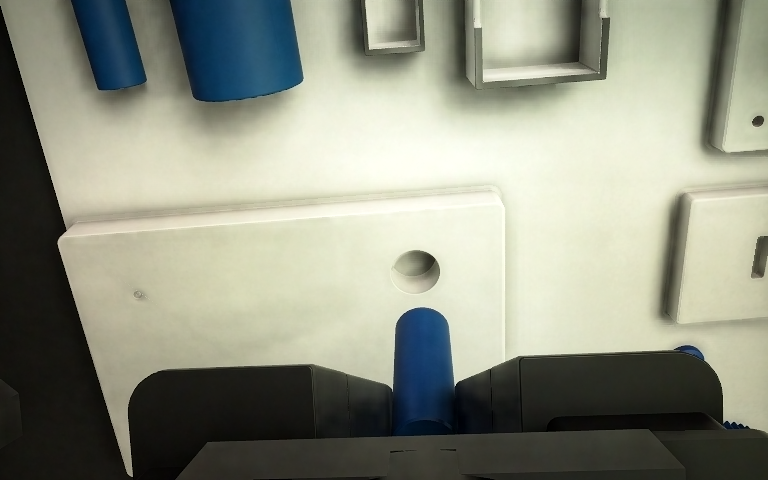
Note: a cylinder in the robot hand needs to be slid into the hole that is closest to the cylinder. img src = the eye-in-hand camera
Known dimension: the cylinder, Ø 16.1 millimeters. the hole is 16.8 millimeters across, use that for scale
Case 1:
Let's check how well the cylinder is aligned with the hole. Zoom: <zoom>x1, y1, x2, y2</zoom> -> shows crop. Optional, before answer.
<zoom>310, 210, 580, 480</zoom>
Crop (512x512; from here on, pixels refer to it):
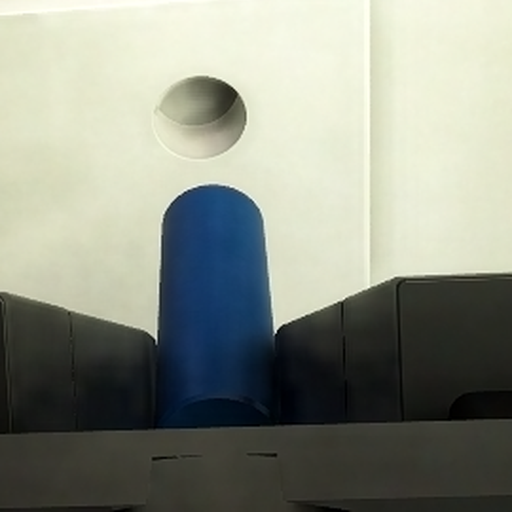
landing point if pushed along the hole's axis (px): x=198, y=129
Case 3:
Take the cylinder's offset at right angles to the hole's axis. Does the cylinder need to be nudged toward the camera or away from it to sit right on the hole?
Toward it
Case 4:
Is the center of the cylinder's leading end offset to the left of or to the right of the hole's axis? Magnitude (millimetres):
1 mm left
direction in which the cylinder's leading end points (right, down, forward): [0.04, -0.43, 0.90]
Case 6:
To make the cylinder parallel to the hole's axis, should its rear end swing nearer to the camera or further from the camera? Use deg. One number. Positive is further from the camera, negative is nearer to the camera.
-1
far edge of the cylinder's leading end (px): x=219, y=268
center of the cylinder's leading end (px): x=212, y=226
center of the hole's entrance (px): x=199, y=119
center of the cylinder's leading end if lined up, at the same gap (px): x=214, y=215
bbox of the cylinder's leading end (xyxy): [162, 183, 263, 268]
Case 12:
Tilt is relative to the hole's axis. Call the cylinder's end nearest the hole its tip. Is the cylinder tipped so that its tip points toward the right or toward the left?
Its tip points toward the right.
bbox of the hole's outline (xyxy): [153, 76, 245, 159]
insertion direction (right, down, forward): [-0.03, -0.41, 0.91]
